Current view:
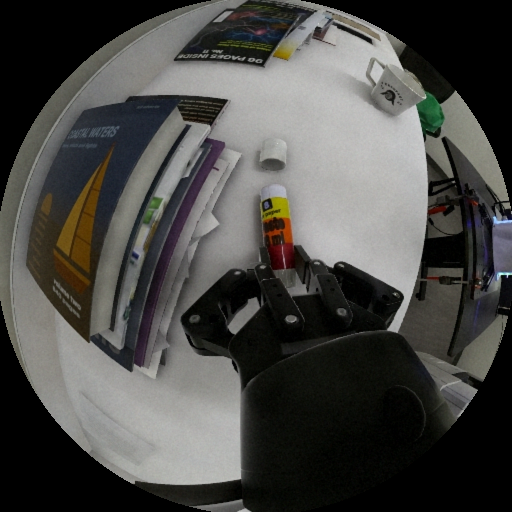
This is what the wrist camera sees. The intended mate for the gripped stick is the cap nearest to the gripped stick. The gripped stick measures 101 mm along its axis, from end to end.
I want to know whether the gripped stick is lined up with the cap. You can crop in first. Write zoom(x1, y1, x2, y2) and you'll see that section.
zoom(170, 130, 340, 300)
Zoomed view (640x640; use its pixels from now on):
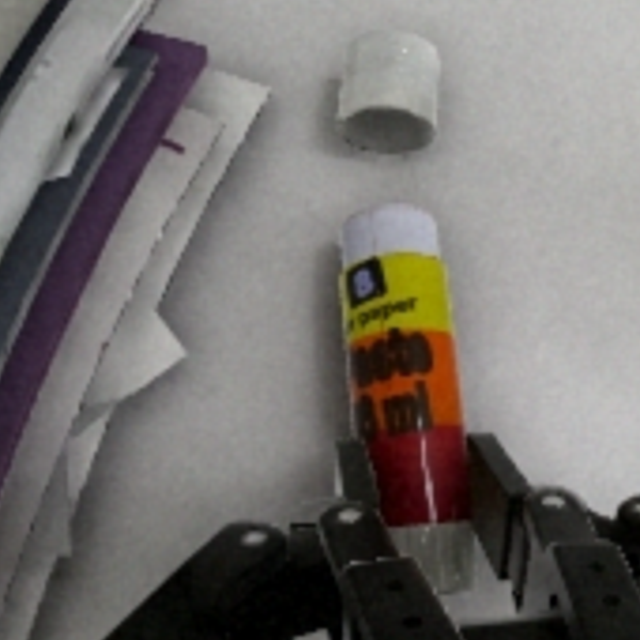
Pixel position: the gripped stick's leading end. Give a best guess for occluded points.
(386, 221)
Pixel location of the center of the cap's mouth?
(386, 131)
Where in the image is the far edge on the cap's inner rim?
(385, 152)
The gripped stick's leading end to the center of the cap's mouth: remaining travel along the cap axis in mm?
30 mm
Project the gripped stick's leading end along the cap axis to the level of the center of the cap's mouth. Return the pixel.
(393, 131)
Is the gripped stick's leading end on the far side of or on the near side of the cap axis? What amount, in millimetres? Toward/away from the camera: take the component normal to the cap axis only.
Can't tell exactly from this view: probably between 2 mm to the near side and 8 mm to the far side. A closer look or another angle would help.
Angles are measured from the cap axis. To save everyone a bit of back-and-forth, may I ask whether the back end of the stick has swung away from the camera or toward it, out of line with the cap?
Toward
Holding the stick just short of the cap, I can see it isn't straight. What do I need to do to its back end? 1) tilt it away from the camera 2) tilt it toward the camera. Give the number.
1
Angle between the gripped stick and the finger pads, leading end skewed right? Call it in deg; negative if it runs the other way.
-1
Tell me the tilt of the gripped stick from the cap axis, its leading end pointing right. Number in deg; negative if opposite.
-10
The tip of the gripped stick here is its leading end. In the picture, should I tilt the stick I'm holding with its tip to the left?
No
